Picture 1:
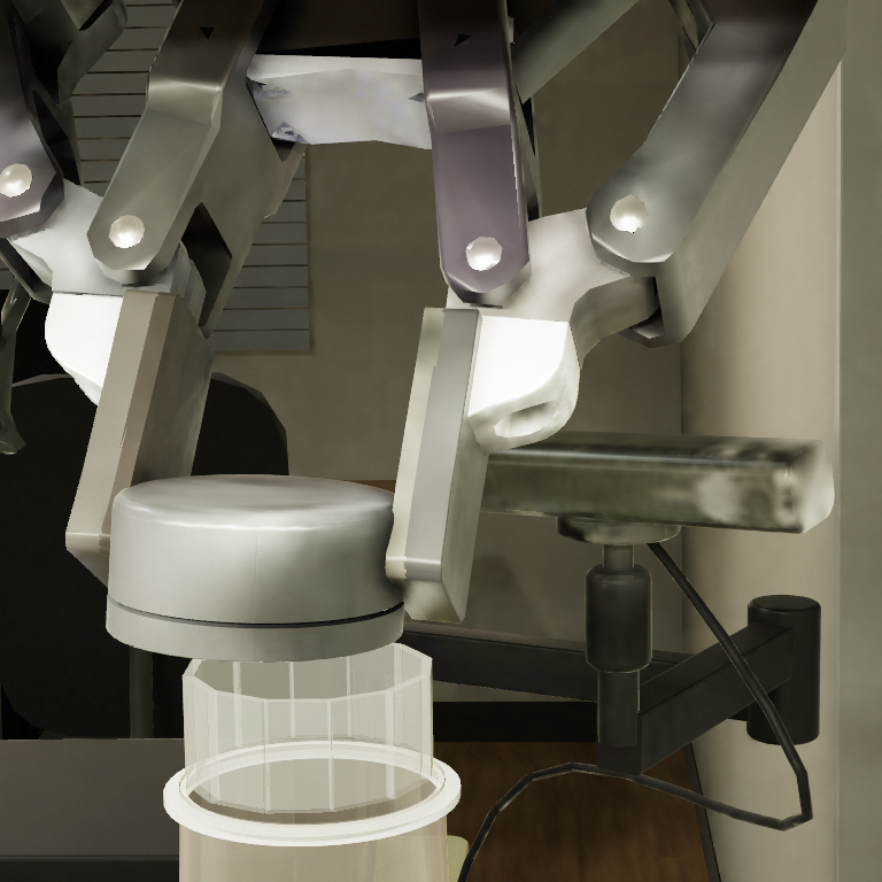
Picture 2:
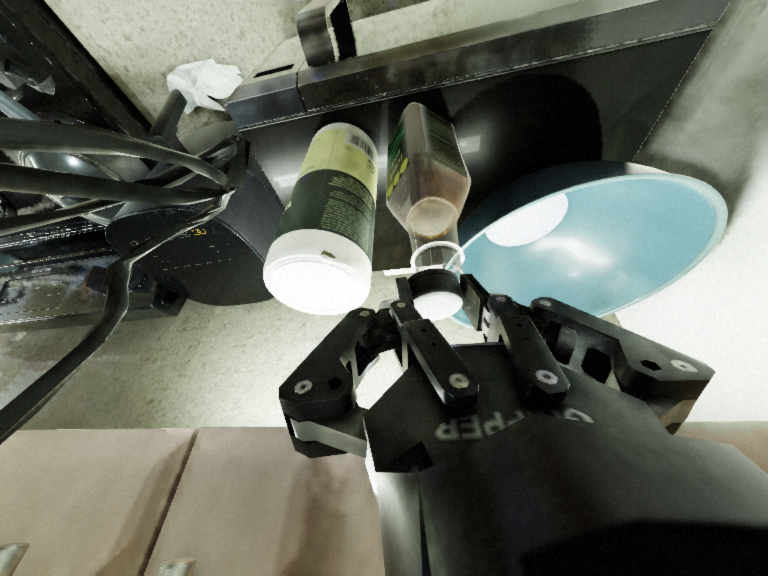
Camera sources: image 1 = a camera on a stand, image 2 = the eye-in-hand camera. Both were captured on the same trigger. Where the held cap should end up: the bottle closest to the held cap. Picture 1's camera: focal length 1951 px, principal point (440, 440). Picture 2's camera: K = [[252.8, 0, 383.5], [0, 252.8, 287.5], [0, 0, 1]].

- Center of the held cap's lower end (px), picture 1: (255, 630)
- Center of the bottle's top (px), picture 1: (308, 666)
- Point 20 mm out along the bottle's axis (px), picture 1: (304, 516)
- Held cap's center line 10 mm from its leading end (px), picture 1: (259, 555)
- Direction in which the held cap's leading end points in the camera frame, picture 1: [-0.06, 0.99, 0.13]
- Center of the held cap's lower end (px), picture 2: (430, 285)
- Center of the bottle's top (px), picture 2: (439, 278)
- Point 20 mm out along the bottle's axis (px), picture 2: (442, 302)
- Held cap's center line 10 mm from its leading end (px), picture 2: (432, 297)
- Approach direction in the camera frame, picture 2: [0.02, -0.81, 0.58]
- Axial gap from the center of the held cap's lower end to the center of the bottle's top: 0.49 cm
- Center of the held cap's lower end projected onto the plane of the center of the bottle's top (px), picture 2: (429, 280)
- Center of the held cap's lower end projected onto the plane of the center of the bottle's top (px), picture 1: (256, 667)

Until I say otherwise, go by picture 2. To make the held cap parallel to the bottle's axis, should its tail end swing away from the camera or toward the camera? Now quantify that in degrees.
1.3° away

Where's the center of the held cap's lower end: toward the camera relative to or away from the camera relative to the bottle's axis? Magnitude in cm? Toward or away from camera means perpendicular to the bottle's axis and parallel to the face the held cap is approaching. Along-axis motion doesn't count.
0.05 cm away
